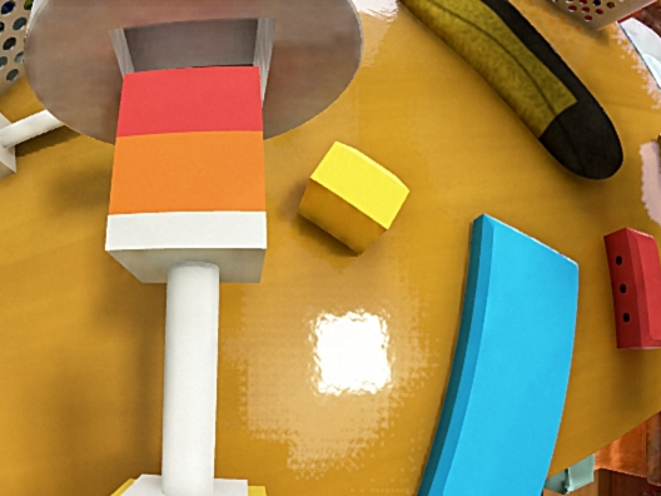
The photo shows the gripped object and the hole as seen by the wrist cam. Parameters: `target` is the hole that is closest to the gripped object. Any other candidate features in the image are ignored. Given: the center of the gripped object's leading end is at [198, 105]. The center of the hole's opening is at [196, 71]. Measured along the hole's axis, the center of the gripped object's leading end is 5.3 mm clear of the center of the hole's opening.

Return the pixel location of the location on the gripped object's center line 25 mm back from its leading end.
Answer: [195, 186]

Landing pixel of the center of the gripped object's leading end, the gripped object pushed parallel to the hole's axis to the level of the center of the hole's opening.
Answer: [196, 90]

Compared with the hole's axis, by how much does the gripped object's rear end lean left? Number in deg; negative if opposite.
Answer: +6

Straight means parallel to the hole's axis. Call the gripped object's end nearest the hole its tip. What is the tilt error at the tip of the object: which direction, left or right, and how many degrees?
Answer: Right, 6°

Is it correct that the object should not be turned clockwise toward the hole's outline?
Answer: No

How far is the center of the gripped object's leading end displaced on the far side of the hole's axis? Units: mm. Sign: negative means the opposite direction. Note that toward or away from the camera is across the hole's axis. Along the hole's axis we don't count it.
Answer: +8.2

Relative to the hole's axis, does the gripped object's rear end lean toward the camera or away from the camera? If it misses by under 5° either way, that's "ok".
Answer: ok

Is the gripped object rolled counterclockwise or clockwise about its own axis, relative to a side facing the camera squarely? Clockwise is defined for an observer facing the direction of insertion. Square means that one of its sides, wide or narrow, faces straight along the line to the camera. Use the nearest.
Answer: counterclockwise

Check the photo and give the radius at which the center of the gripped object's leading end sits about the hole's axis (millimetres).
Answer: 8.2 mm
